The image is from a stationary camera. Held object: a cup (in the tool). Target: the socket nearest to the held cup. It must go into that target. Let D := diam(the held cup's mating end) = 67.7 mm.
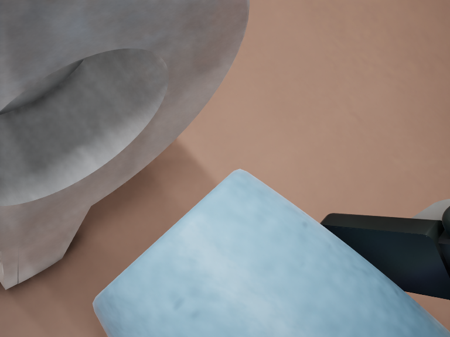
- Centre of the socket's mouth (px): [76, 133]
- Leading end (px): [166, 231]
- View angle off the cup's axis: 90 deg
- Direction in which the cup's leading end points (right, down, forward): [-0.68, -0.74, 0.02]
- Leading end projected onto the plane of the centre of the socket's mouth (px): [74, 110]
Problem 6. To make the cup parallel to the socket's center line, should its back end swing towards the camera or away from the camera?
Towards
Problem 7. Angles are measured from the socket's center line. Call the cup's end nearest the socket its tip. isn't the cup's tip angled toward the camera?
yes
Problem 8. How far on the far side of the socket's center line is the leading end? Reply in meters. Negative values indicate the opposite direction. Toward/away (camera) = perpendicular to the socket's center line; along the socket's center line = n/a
-0.013
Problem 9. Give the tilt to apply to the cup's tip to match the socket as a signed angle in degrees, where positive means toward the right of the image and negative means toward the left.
+5°
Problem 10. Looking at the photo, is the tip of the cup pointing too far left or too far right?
It's pointing too far left.
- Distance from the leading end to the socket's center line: 0.014 m
